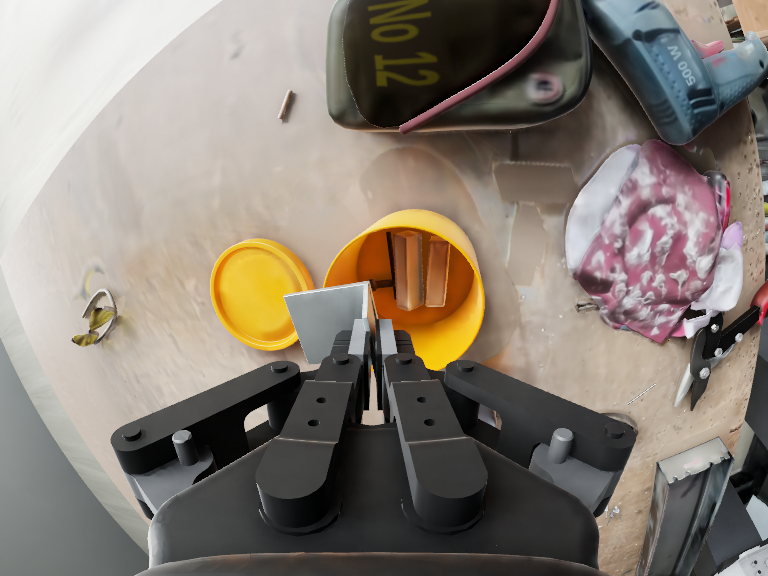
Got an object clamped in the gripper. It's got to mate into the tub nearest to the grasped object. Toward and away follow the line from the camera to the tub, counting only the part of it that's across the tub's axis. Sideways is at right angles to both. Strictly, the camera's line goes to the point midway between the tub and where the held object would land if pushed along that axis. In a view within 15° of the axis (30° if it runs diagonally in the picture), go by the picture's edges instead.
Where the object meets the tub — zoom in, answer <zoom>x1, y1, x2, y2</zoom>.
<zoom>260, 80, 650, 470</zoom>
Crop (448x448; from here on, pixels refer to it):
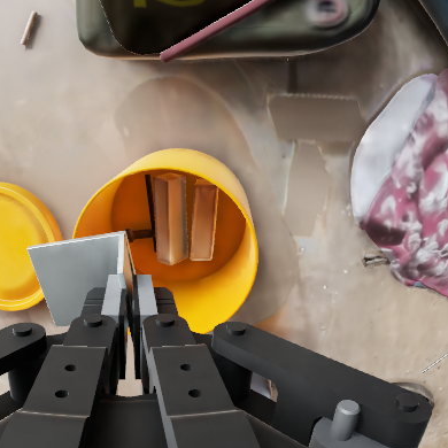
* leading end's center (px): (87, 281)
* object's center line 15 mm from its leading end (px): (83, 300)
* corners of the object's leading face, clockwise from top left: (28, 246), (125, 227), (145, 314), (55, 328)
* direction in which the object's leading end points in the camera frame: [-0.01, -0.39, 0.92]
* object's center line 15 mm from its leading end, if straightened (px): (75, 297)
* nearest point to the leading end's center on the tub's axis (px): (132, 331)
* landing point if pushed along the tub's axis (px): (131, 223)
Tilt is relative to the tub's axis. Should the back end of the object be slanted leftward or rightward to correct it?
It should be slanted leftward.
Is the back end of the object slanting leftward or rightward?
It slants rightward.
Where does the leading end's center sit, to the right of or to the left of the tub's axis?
left
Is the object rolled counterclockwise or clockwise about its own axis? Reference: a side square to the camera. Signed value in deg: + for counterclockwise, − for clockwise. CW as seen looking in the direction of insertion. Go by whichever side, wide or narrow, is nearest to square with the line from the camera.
+25.4
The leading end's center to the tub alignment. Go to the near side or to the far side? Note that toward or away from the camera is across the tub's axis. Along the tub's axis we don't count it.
far side
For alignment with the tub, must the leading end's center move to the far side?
yes
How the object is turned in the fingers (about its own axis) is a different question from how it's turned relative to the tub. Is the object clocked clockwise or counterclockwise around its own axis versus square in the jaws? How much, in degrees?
counterclockwise, 11.5°
